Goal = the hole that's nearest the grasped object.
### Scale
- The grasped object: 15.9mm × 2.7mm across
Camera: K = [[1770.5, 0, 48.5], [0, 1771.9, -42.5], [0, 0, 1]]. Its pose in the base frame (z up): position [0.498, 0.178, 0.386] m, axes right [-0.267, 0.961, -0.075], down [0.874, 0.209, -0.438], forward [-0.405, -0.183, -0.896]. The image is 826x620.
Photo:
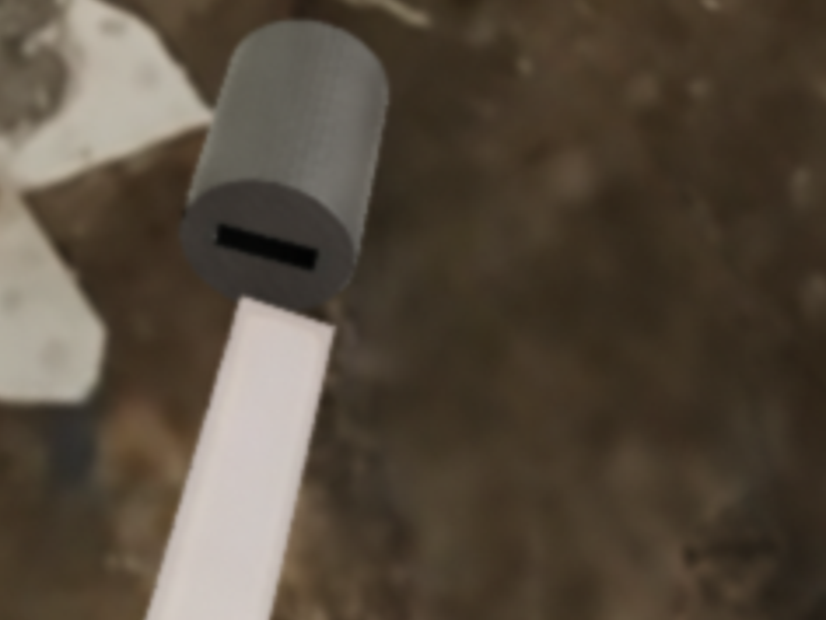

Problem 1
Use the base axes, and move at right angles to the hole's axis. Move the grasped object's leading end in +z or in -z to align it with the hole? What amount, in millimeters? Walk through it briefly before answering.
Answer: Move right ≈ -6.1 mm, along [0.01, 1.00, -0.03]
Move away from the camera ≈ 13.2 mm, along [0.48, -0.03, -0.87]
z: -6.1 × -0.03 + 13.2 × -0.87 = -11.3 mm
So: -z, 11.3 mm

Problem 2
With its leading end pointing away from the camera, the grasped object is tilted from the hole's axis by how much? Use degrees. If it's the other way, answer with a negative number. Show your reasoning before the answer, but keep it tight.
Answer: If it were straight, the grasped object would be seen about 46° from end-on
It's seen about 43° from end-on
Its tail end leans 46 - 43 = 3° toward the camera, so its leading end points away from the camera
So: 3

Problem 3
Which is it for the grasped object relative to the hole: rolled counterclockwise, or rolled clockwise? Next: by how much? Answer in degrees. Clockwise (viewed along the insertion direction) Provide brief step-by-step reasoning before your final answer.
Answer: Across its leading end, its midline runs from x=239, y=301 to x=332, y=333
Matched to the hole, that would run from x=239, y=303 to x=333, y=331
So it's rolled about 4° clockwise
So: Clockwise, 4 degrees

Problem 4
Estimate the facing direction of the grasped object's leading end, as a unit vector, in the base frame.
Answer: [-0.84, 0.02, -0.54]

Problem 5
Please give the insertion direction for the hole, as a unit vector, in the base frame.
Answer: [-0.88, 0.00, -0.48]

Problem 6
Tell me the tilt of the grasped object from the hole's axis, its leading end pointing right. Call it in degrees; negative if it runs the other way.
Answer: 1

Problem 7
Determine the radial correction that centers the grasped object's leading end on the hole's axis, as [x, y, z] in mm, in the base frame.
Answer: [6.3, -6.5, -11.4]

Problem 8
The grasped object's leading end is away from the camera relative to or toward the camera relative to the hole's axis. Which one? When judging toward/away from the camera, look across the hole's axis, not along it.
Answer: Toward
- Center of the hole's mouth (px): x=266, y=247
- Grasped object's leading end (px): x=285, y=317
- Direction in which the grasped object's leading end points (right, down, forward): [0.28, -0.50, 0.82]
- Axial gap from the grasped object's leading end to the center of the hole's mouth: 28.3 mm
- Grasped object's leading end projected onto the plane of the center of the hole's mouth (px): x=312, y=203
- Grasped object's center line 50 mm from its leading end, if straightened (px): x=228, y=567
